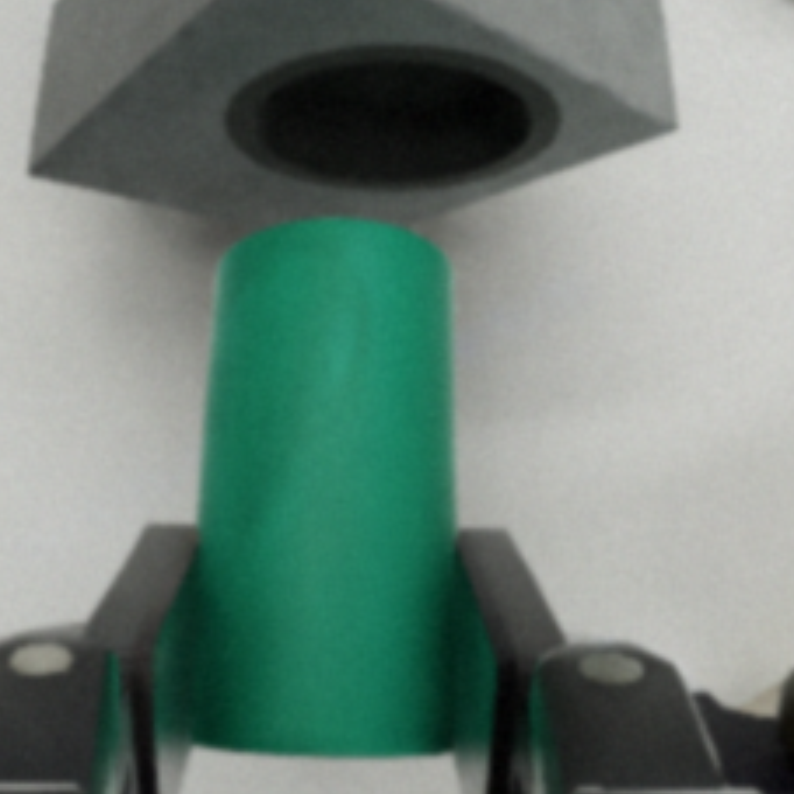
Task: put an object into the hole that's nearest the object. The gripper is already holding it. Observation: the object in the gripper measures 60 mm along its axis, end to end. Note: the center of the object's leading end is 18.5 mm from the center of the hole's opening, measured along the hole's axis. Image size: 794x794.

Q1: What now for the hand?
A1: Tilt the object's tail end 10.4 degrees farther from the camera, pivoting on its leading end. Move the object 7.3 mm right and 5.5 mm closer to the camera. Then guide it straight in.
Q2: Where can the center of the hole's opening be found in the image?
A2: (392, 129)
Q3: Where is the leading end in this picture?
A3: (334, 273)
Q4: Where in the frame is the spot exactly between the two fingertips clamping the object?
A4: (324, 607)
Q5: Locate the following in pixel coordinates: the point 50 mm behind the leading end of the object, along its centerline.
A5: (324, 664)
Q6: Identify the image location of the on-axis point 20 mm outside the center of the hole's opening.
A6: (391, 274)
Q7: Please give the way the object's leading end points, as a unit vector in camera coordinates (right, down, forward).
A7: [0.03, -0.94, 0.35]
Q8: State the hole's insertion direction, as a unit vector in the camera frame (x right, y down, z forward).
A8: [0.03, -0.98, 0.17]
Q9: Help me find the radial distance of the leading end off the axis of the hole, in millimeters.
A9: 9.1 mm
